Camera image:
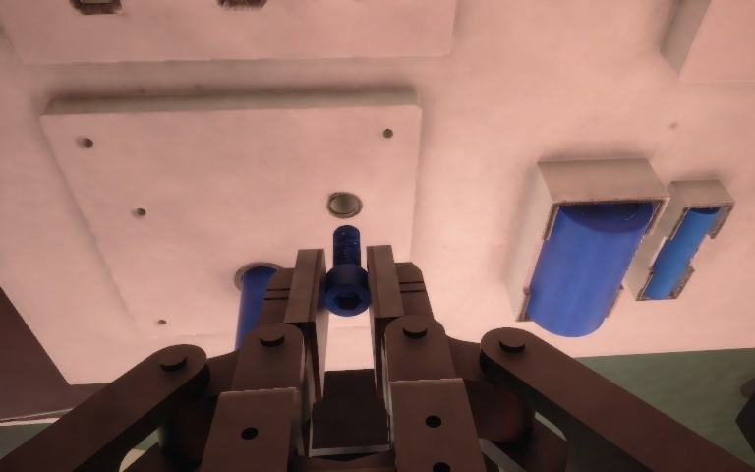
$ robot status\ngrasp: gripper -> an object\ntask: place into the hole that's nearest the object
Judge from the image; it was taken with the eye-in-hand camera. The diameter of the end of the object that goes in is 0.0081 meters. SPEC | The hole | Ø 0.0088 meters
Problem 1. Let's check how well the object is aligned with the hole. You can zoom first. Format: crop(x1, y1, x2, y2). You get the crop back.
crop(290, 90, 510, 310)
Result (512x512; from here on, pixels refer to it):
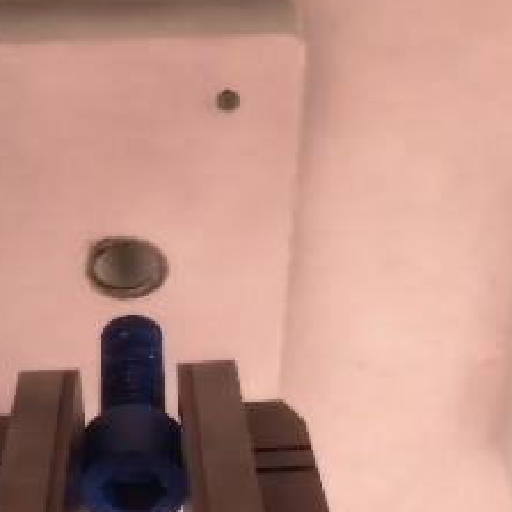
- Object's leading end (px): [131, 336]
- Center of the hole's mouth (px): [124, 268]
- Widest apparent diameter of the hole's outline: 60 px
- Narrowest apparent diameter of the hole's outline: 45 px
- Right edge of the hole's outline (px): [155, 267]
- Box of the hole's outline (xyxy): [95, 245, 154, 290]
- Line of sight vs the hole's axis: 43°
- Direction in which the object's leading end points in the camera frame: [-0.05, -0.63, 0.78]
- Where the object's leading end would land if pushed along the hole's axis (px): [125, 219]
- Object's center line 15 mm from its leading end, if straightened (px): [135, 424]
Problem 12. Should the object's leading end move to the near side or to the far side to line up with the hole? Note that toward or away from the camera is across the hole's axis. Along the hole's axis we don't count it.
Far side
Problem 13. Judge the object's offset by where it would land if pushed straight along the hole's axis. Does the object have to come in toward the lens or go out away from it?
out
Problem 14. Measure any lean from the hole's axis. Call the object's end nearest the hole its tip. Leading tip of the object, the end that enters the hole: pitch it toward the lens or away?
Toward the lens
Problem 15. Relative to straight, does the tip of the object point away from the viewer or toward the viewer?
away
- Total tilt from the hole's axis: 7°
